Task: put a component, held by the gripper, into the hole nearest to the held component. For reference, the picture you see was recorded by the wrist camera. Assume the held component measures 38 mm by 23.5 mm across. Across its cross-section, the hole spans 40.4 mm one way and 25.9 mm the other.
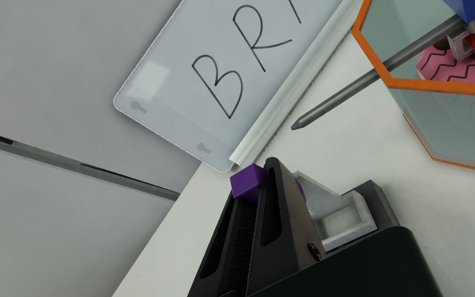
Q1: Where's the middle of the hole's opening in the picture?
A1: [343, 224]
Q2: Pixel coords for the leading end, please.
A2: [344, 223]
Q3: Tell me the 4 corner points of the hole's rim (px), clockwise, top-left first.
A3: [312, 219], [361, 193], [379, 229], [324, 255]
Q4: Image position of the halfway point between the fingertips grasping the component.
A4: [262, 175]
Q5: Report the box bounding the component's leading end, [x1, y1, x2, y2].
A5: [314, 195, 377, 252]
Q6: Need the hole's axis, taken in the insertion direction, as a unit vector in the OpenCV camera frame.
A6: [0.56, 0.38, 0.74]
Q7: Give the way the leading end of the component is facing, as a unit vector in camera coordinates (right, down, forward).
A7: [0.55, 0.37, 0.75]
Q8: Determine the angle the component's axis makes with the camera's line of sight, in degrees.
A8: 24.3°
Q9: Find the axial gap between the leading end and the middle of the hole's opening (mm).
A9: 2.8 mm
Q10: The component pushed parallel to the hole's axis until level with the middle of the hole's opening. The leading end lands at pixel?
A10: [346, 224]
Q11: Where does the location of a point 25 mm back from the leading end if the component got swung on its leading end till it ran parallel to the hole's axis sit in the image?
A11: [327, 216]
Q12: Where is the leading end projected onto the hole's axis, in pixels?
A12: [341, 223]
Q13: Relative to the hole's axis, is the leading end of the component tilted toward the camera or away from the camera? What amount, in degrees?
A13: Away, 0.8°
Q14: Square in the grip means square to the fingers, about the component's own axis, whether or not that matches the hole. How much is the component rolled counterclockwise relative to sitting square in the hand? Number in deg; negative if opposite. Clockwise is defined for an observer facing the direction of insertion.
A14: -2.4
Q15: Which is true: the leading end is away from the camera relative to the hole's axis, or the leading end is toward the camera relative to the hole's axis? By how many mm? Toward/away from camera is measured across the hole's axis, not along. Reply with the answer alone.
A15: Toward, 1.9 mm
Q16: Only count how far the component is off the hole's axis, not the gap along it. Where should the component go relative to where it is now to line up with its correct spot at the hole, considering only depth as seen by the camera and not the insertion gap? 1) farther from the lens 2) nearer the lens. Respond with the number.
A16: 1
